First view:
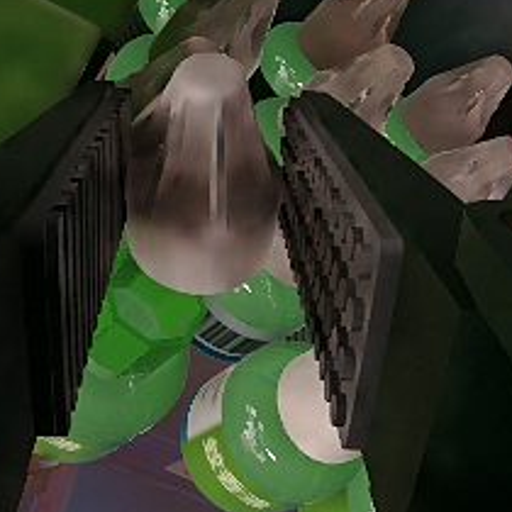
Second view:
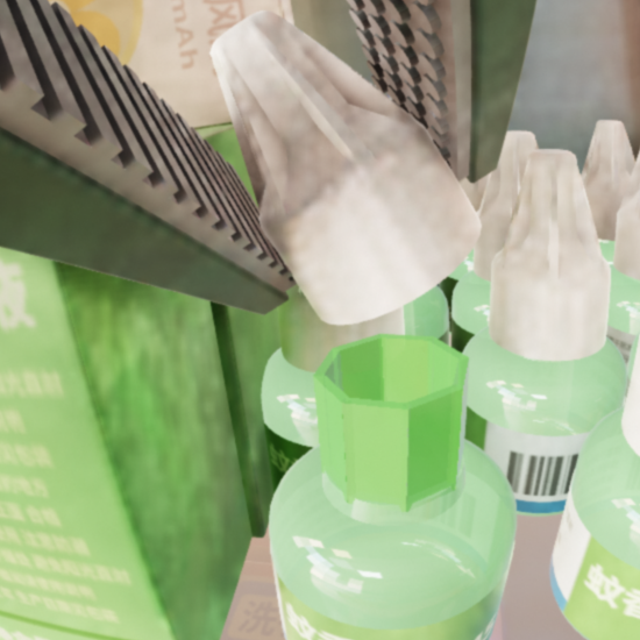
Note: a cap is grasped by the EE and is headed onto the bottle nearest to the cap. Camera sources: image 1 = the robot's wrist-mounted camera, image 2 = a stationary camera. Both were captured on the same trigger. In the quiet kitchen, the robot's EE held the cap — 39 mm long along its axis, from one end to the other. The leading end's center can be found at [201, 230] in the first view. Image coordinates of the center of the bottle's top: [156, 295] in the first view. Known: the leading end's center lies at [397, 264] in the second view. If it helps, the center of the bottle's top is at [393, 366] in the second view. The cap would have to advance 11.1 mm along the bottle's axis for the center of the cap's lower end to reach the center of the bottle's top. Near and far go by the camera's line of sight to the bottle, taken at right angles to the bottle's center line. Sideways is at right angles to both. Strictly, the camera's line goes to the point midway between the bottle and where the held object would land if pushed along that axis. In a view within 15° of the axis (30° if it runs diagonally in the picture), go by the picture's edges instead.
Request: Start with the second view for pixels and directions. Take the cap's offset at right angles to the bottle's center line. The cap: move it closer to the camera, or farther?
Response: Closer
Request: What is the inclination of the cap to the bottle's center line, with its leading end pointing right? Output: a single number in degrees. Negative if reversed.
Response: 26
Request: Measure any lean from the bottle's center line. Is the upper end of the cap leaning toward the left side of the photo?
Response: Yes
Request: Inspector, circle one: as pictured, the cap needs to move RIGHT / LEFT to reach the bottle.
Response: Left
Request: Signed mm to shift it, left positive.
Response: 1.1 mm
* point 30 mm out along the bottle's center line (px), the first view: [240, 215]
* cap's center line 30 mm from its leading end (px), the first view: [208, 116]
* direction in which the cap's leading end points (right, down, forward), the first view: [-0.03, 0.46, 0.89]
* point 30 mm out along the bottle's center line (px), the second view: [377, 138]
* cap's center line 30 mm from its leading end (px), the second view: [278, 83]
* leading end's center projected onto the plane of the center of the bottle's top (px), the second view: [400, 335]
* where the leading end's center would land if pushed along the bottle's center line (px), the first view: [173, 258]
